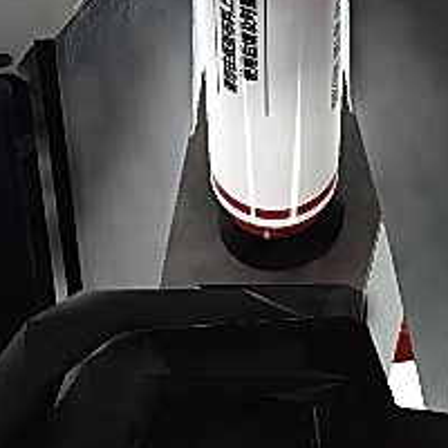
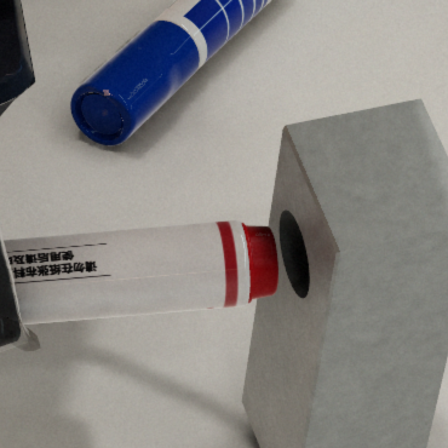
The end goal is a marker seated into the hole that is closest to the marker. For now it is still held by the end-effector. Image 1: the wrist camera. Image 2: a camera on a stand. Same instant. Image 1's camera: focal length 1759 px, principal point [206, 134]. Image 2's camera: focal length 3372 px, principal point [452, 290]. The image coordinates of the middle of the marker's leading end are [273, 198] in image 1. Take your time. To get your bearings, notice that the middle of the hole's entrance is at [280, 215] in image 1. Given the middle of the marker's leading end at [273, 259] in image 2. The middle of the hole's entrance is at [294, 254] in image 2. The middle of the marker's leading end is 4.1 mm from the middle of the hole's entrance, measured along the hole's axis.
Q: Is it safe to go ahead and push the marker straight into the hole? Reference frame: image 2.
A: No. Swing the marker's back end 7° down in the image and 6° closer to the camera, pivoting on its leading end. Then push it straight in.
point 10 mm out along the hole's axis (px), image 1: [268, 173]
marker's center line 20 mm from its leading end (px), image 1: [273, 110]
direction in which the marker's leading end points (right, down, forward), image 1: [0.03, 0.54, 0.84]
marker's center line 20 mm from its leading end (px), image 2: [162, 268]
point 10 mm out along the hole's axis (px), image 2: [241, 265]
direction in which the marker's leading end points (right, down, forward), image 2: [0.97, -0.08, 0.22]
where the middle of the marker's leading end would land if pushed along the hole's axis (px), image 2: [294, 254]
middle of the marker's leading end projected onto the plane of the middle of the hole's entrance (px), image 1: [278, 215]
